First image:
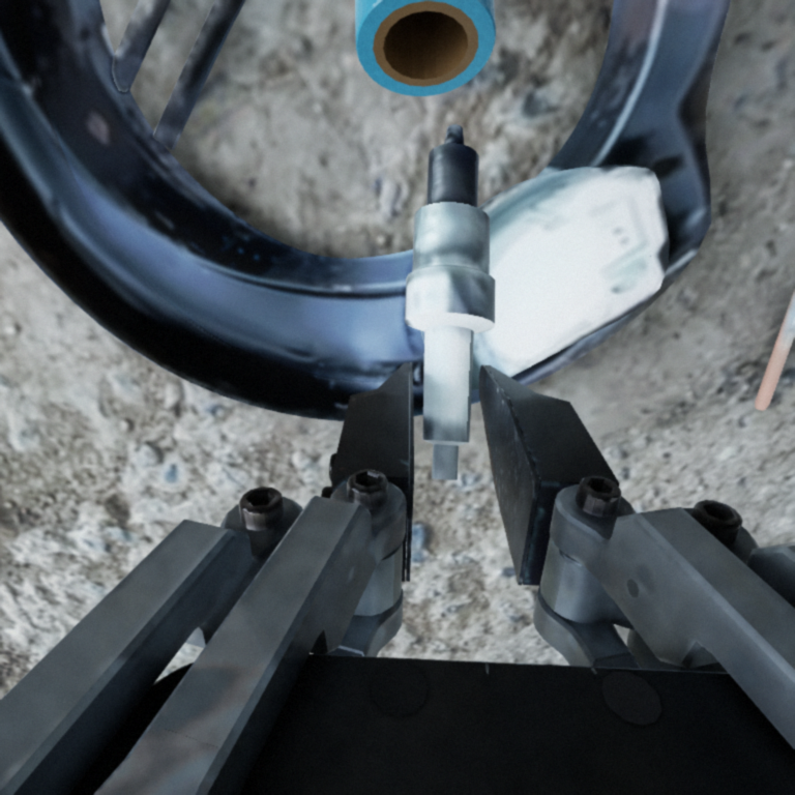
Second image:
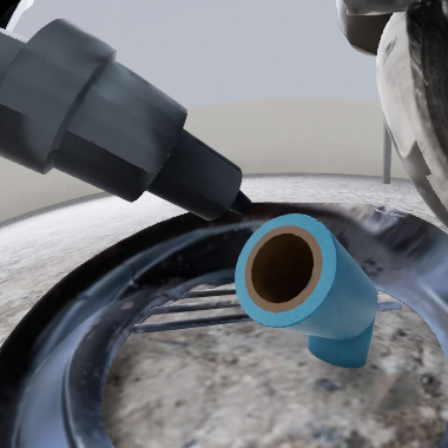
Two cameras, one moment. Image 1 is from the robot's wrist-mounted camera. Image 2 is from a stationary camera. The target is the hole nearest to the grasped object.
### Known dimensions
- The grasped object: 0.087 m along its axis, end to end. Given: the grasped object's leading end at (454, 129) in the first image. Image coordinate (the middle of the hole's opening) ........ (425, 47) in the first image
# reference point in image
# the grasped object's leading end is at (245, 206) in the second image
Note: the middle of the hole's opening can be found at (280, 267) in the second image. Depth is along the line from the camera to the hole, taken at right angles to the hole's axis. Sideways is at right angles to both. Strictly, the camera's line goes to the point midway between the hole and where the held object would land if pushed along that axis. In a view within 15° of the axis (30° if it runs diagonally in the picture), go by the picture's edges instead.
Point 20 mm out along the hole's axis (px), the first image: (428, 116)
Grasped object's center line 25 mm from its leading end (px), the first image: (452, 225)
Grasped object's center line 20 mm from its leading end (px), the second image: (171, 160)
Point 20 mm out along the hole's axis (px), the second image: (239, 243)
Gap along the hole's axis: 28 mm
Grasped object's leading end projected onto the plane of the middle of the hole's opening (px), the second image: (303, 251)
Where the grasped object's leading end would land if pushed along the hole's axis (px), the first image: (450, 26)

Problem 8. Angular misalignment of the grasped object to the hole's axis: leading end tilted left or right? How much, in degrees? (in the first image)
Right, 4 degrees

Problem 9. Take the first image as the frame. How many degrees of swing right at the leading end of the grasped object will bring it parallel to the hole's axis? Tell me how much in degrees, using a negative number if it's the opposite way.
-4

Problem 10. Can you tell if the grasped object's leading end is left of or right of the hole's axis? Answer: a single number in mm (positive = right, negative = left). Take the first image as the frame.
7

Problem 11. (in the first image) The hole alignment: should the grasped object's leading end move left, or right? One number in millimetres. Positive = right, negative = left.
-7

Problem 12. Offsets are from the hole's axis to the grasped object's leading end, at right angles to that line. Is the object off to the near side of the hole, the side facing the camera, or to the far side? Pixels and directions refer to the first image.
near

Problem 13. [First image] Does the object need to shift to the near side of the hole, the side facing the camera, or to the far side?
far

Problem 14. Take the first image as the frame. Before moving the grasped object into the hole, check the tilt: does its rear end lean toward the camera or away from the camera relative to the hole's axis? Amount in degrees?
Away, 1 degree
